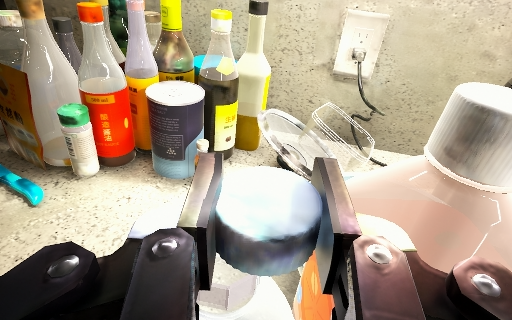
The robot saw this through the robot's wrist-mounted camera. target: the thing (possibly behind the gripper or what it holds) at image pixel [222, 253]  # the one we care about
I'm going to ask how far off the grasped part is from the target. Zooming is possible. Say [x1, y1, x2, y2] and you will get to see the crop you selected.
[110, 60, 370, 320]
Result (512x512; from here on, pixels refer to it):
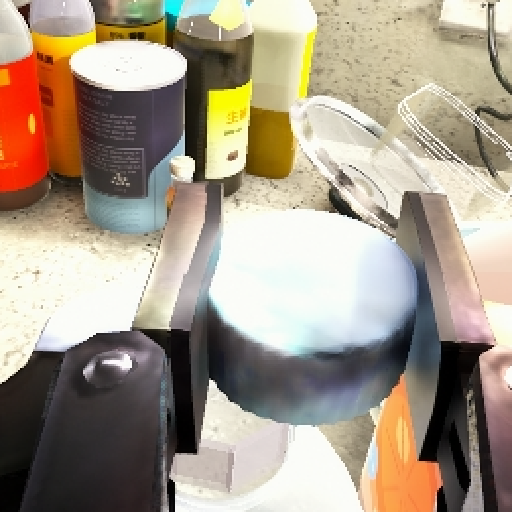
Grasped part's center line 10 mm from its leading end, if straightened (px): (310, 292)
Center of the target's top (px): (221, 381)

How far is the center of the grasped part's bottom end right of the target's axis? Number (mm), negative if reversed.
12.3

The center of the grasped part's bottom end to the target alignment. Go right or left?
Left
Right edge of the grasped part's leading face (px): (406, 347)

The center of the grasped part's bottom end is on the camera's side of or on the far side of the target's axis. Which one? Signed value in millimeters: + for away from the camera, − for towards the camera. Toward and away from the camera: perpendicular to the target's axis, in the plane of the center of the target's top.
-0.4
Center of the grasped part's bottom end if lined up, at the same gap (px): (225, 328)
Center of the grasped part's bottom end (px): (302, 339)
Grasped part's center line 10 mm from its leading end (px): (307, 292)
